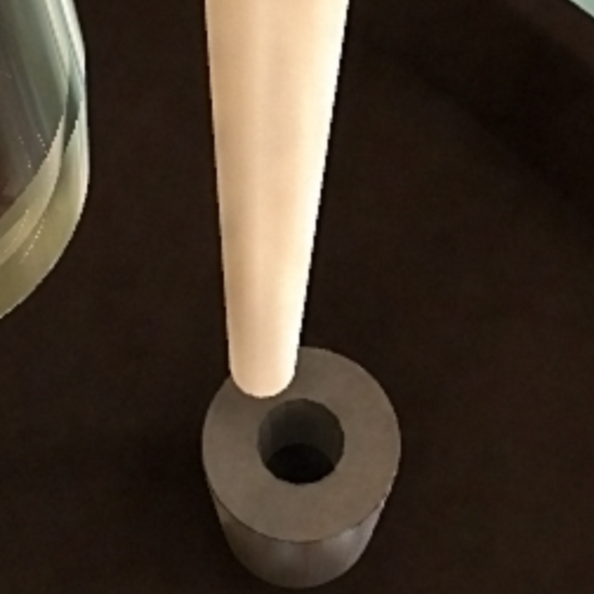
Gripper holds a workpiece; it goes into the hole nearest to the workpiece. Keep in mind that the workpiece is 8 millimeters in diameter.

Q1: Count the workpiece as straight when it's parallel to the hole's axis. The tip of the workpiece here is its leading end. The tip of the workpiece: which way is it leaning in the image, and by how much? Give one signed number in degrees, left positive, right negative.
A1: 2°
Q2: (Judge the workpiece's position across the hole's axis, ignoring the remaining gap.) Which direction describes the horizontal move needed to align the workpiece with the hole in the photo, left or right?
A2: Right
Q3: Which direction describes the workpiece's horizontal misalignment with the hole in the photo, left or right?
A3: Left
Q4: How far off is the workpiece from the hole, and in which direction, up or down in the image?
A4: 8 mm up
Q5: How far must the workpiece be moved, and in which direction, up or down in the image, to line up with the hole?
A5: 8 mm down
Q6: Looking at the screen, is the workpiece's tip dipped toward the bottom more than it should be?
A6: No
